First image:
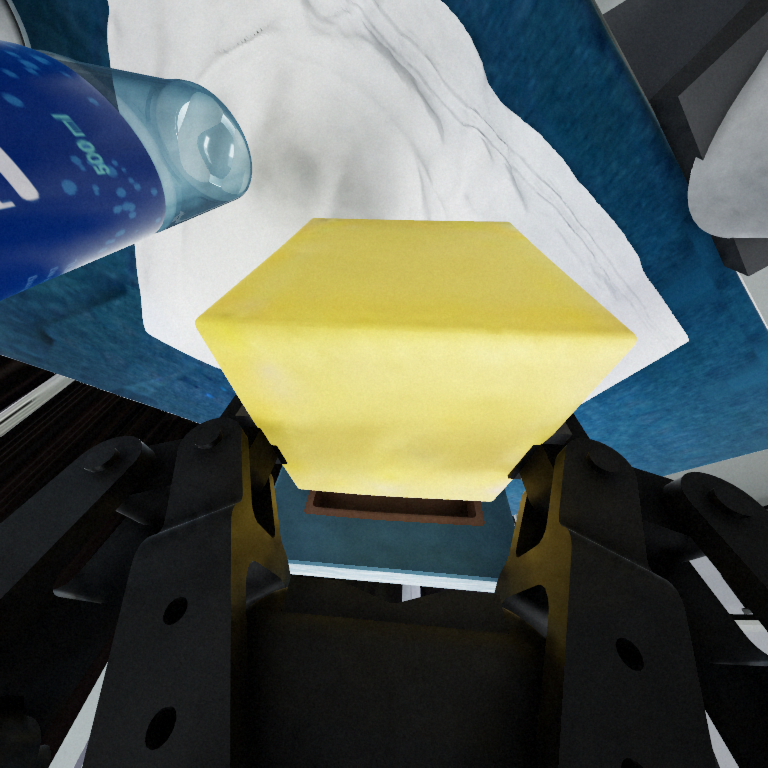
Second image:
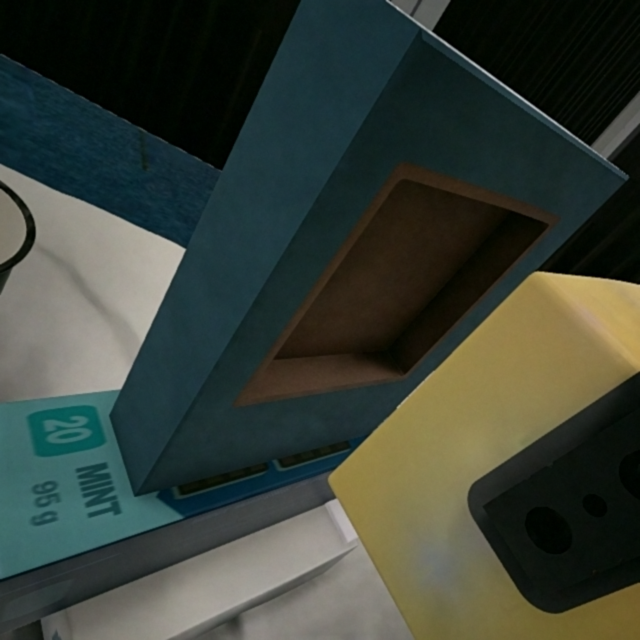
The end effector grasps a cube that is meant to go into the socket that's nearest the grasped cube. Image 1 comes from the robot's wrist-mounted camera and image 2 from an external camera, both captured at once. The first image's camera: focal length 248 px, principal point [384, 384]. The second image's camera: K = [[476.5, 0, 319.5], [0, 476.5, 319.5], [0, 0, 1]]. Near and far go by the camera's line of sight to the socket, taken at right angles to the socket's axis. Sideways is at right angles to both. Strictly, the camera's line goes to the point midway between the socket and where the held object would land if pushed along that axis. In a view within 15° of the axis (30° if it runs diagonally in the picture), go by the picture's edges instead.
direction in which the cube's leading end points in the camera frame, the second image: [-0.47, -0.73, 0.49]
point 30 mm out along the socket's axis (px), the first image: [397, 407]
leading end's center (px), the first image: [396, 418]

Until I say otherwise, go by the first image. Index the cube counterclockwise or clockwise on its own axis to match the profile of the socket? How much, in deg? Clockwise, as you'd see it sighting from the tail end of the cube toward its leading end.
0 degrees

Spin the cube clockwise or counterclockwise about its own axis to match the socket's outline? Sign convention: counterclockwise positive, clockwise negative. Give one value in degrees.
0
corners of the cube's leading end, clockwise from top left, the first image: [336, 364], [463, 370], [493, 505], [297, 491]
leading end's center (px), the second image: [491, 376]
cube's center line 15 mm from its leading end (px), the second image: [531, 425]
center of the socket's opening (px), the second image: [404, 308]
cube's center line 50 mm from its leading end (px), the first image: [402, 322]

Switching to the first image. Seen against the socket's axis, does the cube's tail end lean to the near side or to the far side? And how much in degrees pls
0 degrees

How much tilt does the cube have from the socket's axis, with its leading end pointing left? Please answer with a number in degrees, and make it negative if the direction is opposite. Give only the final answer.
0
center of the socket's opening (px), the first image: [396, 441]
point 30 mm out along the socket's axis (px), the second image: [467, 389]
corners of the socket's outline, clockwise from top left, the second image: [403, 173], [551, 223], [404, 375], [243, 399]

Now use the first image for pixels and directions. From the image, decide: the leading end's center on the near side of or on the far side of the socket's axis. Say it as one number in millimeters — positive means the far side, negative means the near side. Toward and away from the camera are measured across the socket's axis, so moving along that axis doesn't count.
-7.6

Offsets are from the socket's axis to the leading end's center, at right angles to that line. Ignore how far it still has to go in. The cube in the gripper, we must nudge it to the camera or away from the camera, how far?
Away from the camera, 7.6 mm.
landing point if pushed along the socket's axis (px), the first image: [395, 453]
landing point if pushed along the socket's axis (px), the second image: [420, 289]
